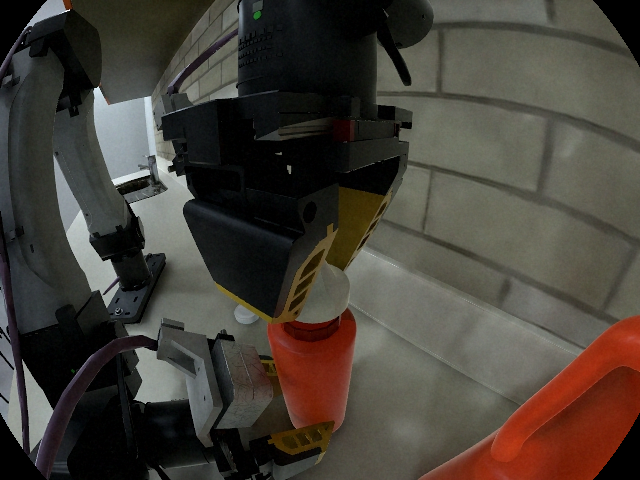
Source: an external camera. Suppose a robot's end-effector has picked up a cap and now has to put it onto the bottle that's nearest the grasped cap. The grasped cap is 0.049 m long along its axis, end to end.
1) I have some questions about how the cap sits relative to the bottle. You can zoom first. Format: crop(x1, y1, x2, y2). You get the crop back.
crop(250, 240, 380, 370)
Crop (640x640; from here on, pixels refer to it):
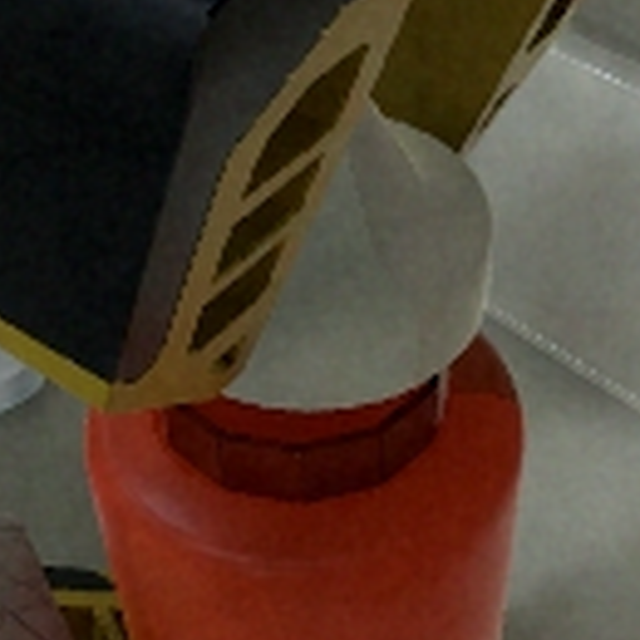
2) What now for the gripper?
Move the cap 2.0 mm left and 5.0 mm to the near side. Then slide it straight on.
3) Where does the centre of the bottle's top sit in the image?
(298, 339)
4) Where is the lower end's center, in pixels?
(314, 288)
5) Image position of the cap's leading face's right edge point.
(486, 279)
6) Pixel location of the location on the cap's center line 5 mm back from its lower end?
(313, 256)
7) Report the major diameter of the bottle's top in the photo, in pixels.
298 px
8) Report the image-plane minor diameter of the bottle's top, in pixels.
201 px
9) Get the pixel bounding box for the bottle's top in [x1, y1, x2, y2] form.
[150, 247, 448, 448]
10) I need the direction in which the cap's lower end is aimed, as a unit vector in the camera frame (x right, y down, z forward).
[0.02, 0.87, 0.48]
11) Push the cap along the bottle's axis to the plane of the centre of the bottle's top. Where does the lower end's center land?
(315, 310)
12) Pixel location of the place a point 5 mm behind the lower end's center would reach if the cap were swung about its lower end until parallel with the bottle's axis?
(313, 255)
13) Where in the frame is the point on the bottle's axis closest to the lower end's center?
(297, 318)
